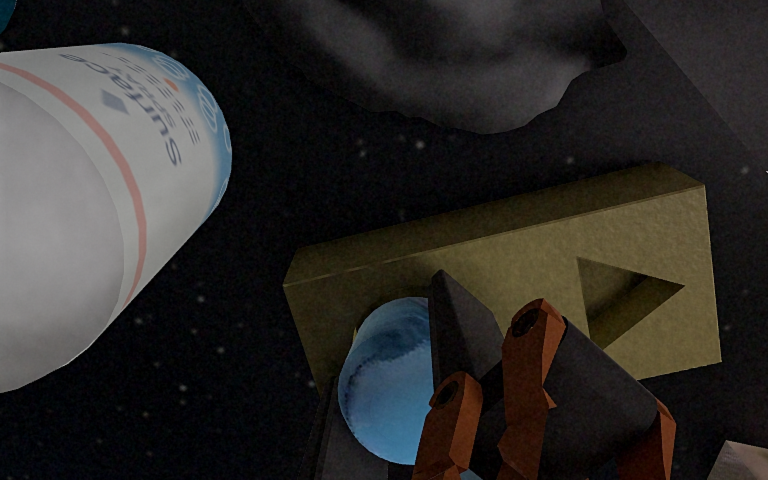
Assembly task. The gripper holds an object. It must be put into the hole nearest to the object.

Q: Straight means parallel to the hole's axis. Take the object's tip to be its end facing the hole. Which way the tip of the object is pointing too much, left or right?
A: It points too much to the right.
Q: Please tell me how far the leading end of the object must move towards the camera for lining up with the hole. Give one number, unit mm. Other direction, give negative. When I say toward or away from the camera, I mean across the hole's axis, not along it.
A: 0
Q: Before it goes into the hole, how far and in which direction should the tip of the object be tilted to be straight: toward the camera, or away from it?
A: 6° toward the camera
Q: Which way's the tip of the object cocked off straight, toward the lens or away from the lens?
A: Away
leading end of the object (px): (416, 357)
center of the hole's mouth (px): (417, 345)
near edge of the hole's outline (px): (412, 285)
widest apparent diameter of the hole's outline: 130 px
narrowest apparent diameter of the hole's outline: 115 px
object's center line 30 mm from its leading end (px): (406, 406)
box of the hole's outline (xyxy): [353, 286, 482, 401]
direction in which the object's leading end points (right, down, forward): [0.13, -0.24, 0.96]
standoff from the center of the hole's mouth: 8 mm
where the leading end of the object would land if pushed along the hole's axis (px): (415, 345)
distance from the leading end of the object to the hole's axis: 1 mm
